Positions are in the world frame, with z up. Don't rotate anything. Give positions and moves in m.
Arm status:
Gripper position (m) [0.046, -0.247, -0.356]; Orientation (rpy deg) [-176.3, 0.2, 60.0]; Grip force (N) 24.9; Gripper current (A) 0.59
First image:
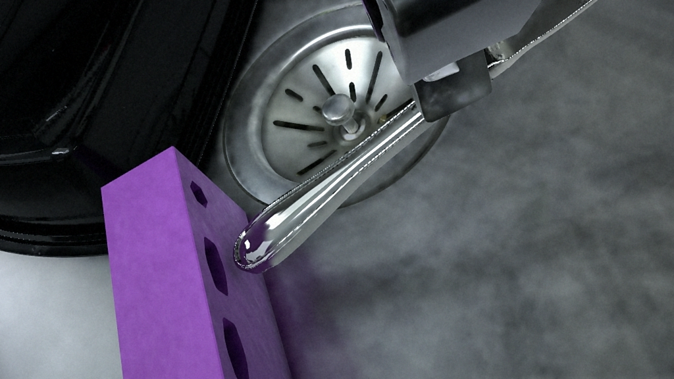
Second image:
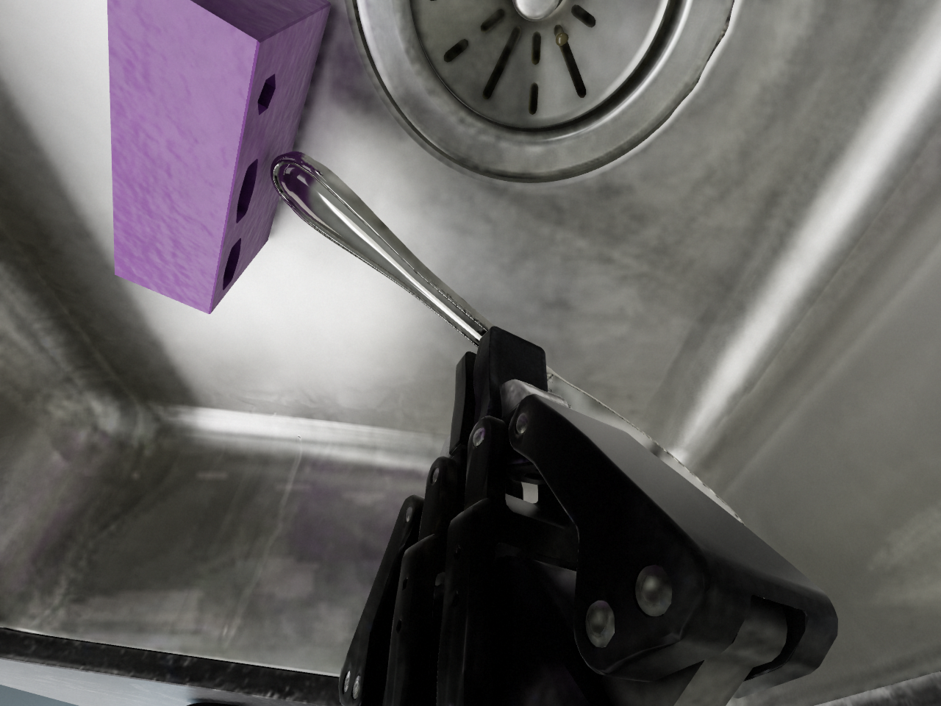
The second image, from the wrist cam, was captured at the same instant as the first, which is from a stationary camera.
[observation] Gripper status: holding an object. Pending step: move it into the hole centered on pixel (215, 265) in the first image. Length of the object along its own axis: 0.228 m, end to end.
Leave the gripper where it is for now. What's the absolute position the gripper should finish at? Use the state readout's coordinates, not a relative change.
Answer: [0.046, -0.247, -0.356]
